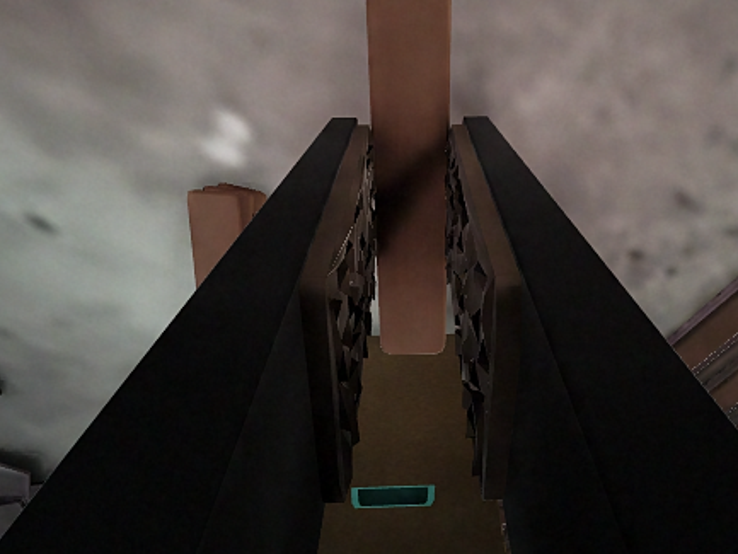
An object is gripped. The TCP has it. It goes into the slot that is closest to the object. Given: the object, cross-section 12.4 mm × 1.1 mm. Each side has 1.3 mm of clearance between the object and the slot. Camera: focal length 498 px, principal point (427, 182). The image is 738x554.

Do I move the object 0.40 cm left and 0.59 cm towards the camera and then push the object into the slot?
No. Tilt the object's back end 4 deg towards the camera, pivoting on its leading end. Roll it 2 deg counterclockwise, as seen from its back end. Then make that move, and push it straight in.
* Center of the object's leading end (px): (412, 354)
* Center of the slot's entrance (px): (393, 496)
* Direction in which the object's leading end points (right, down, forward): [0.00, 0.93, 0.37]
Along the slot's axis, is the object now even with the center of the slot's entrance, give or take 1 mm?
No
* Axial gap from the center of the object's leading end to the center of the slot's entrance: 3.32 cm
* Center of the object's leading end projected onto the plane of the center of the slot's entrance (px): (411, 469)
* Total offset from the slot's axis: 0.71 cm
